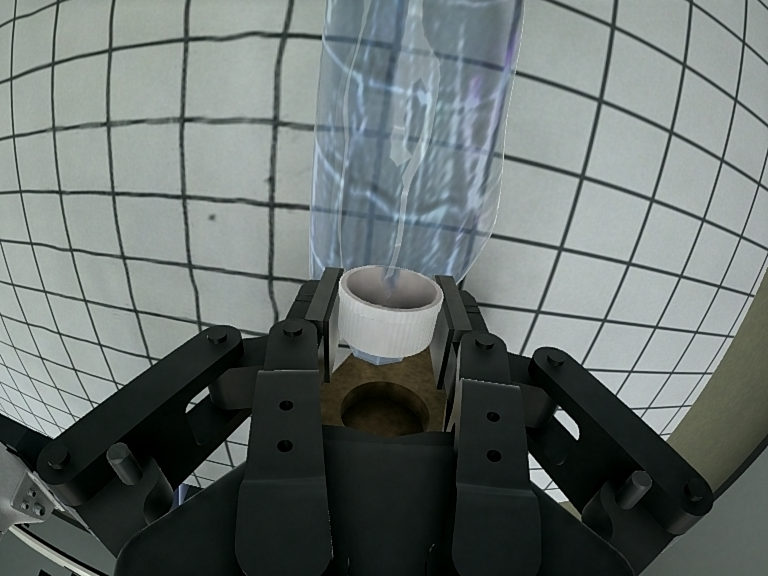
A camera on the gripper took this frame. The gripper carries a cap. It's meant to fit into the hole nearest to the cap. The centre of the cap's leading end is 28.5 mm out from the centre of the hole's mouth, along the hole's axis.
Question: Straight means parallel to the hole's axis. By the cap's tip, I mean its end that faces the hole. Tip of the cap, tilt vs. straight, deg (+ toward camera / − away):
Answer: 4°
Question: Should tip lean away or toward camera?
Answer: away
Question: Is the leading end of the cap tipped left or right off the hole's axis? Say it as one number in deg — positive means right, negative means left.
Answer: 1
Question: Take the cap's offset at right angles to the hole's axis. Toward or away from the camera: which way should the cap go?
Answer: Toward the camera
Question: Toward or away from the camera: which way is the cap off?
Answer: Away from the camera
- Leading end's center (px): [384, 331]
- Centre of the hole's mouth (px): [385, 412]
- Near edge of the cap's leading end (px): [378, 358]
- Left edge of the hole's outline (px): [341, 403]
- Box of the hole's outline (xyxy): [340, 381, 429, 448]
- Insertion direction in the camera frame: [-0.13, 0.86, 0.49]
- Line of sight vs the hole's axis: 41°
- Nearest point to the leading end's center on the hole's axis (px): [398, 352]
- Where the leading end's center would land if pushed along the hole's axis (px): [374, 391]
